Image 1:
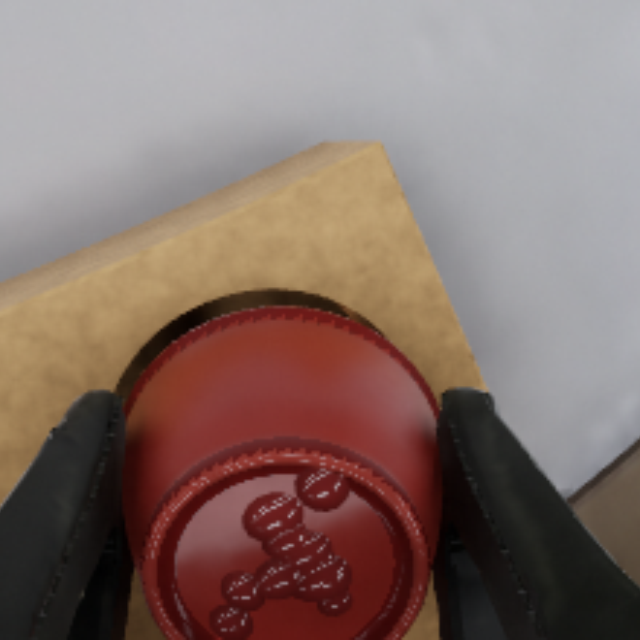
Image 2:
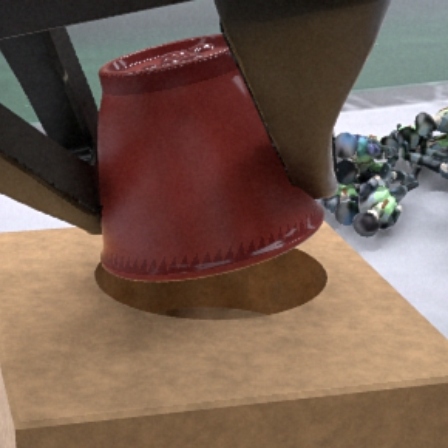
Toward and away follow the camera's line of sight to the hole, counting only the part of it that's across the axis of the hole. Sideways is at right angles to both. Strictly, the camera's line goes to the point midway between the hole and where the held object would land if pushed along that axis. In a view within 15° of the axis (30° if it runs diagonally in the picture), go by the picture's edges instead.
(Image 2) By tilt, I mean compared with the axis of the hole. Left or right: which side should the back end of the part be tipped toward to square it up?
Right

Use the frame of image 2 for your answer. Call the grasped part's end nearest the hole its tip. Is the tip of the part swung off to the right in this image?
Yes.

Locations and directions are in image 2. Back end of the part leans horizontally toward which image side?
Left

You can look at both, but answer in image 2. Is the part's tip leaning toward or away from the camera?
It's leaning toward the camera.

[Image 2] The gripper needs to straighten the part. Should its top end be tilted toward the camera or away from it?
toward

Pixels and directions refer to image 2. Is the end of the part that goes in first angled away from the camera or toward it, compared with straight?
toward
